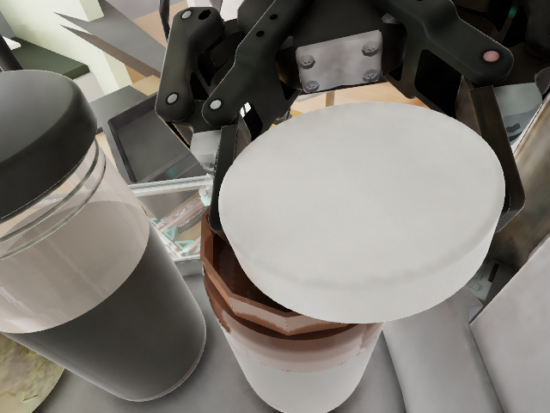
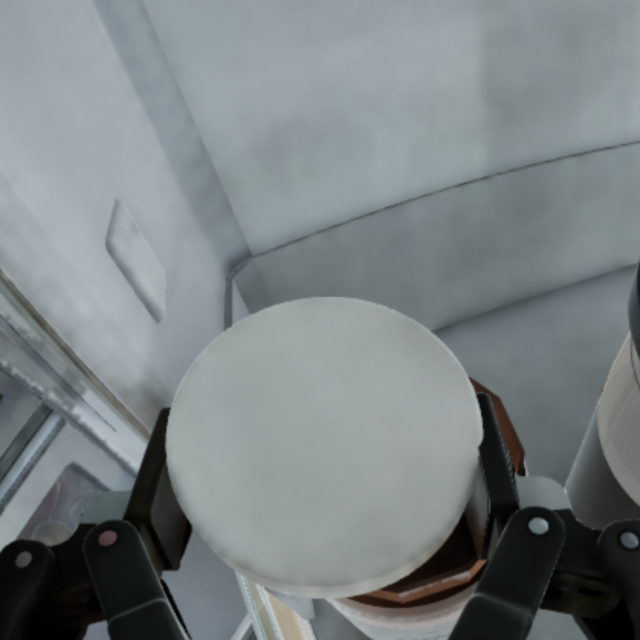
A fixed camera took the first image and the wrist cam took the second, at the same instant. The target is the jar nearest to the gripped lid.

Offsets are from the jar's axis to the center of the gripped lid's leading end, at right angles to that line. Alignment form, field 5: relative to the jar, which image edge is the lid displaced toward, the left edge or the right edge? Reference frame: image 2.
Left edge

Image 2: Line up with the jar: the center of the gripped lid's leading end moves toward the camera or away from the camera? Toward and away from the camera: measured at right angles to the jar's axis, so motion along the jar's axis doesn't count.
Toward

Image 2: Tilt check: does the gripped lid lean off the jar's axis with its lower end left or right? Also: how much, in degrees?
Left, 8°

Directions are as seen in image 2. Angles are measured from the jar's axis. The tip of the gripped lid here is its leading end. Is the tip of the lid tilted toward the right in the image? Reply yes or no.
no
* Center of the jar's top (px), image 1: [296, 221]
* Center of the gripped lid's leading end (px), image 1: [348, 207]
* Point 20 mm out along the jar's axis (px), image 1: [294, 177]
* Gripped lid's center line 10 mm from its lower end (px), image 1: [346, 183]
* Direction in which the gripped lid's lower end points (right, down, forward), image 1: [0.23, 0.70, 0.68]
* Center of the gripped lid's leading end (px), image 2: [325, 450]
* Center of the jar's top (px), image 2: [395, 464]
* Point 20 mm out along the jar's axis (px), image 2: [386, 429]
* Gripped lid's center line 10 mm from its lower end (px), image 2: [323, 433]
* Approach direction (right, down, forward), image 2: [0.21, 0.52, 0.83]
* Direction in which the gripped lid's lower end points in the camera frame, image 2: [0.05, 0.50, 0.86]
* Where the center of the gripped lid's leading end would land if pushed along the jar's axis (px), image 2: [332, 465]
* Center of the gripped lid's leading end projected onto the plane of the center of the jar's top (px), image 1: [346, 226]
